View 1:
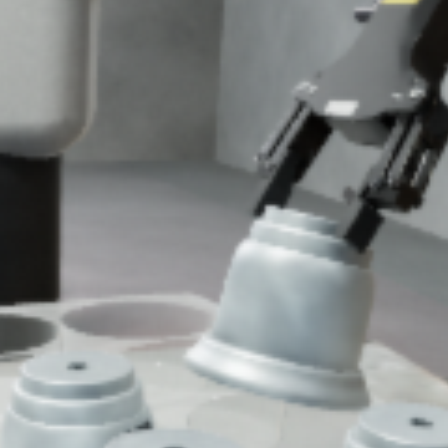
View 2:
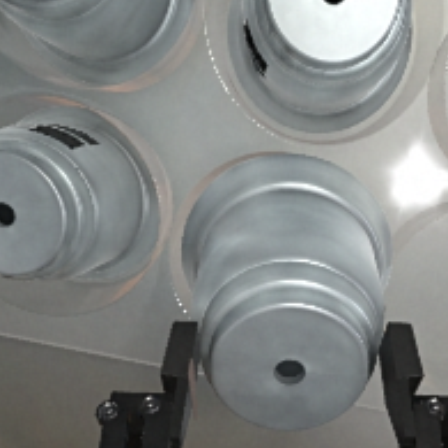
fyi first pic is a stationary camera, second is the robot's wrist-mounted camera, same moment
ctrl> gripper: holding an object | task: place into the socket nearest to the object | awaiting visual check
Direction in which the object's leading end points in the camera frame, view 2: [-0.03, -0.50, 0.87]
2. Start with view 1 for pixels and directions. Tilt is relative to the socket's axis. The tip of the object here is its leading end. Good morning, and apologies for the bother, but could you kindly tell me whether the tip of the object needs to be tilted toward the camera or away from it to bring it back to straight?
Away
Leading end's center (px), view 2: [287, 258]
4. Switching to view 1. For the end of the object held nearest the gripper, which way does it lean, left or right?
right
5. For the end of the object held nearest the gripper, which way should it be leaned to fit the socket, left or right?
left
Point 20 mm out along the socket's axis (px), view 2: [273, 270]
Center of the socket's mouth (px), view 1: [291, 423]
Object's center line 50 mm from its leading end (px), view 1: [302, 283]
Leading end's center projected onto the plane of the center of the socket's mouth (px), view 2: [287, 249]
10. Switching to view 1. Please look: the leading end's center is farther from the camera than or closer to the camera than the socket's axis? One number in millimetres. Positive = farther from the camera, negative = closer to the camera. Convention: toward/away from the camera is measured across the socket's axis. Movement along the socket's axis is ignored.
1.3
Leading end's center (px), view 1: [276, 384]
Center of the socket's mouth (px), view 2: [274, 260]
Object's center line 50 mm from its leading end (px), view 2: [288, 317]
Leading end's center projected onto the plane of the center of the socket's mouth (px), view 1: [274, 421]
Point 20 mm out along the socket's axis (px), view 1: [294, 384]
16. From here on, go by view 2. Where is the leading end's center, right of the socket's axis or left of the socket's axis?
Right
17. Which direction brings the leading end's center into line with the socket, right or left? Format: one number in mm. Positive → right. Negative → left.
-6.6
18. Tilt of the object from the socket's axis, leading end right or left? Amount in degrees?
0°
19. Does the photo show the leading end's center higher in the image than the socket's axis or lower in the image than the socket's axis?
Higher
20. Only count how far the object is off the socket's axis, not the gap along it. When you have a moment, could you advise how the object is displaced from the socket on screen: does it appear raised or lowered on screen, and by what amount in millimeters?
Raised, 5.3 mm
